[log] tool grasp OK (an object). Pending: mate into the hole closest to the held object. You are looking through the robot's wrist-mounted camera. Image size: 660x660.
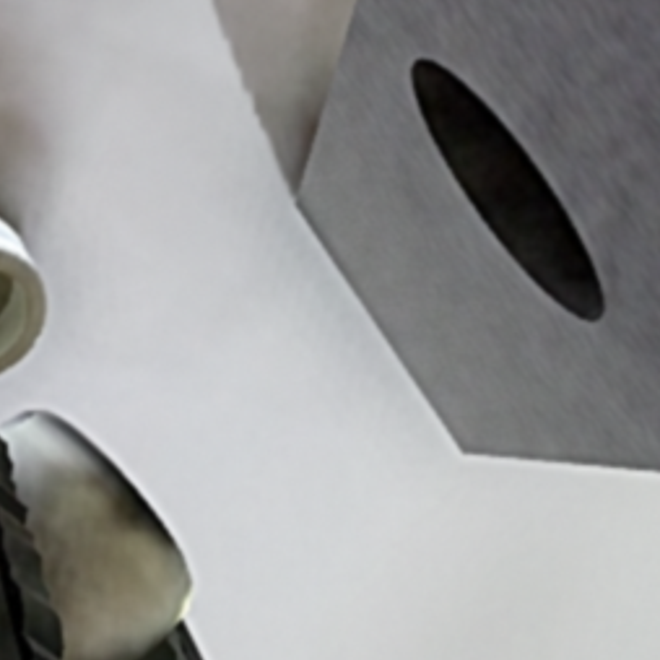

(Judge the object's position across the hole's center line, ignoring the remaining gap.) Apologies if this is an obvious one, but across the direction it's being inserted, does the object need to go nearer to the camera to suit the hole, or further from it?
nearer
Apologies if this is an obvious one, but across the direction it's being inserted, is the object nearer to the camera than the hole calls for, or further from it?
further
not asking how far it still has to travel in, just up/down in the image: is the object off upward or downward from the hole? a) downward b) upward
a
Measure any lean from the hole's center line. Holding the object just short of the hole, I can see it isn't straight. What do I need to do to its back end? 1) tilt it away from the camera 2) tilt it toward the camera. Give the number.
1
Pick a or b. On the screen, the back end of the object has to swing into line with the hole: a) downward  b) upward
b
